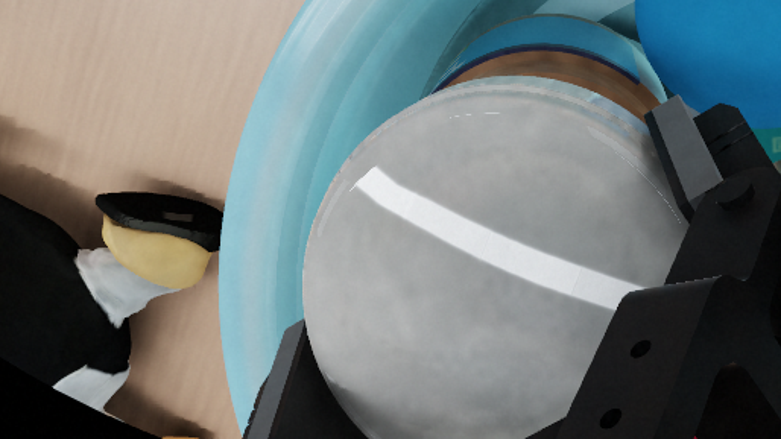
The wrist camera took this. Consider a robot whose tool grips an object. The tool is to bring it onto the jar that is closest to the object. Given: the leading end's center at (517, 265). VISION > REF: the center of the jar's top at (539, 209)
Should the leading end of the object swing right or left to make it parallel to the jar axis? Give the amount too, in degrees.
Left, 5°
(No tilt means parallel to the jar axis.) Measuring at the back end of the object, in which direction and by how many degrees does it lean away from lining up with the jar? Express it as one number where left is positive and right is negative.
+5°
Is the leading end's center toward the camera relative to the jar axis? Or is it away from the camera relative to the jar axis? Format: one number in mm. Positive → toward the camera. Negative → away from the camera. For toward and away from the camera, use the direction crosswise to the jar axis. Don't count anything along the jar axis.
2.3
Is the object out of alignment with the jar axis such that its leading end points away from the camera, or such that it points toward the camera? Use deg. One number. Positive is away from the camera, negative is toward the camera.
6
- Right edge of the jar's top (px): (681, 231)
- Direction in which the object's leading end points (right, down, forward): [0.17, -0.14, 0.98]
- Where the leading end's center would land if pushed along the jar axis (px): (528, 198)
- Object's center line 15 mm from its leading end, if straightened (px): (511, 300)
